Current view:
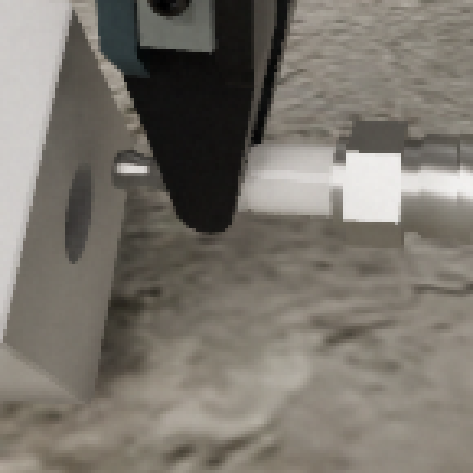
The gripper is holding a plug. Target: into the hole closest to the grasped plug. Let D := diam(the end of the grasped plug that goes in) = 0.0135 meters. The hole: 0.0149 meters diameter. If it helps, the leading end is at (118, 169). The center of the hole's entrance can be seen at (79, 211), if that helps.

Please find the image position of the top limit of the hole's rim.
(85, 160)

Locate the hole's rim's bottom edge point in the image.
(73, 264)

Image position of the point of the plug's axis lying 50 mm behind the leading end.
(446, 187)

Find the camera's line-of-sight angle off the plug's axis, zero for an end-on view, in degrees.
69.3 deg

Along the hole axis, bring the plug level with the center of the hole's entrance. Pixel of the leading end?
(90, 168)

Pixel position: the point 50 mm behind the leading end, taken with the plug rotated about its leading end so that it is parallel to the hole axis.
(445, 187)

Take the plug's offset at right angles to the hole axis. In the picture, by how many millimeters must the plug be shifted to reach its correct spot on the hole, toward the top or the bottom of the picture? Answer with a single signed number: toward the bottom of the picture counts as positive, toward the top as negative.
+6 mm

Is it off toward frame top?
Yes

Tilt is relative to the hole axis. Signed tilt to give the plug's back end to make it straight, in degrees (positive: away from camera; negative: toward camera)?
+8.6°

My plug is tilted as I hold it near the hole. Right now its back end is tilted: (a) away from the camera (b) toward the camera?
b

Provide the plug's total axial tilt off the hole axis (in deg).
8.6 deg
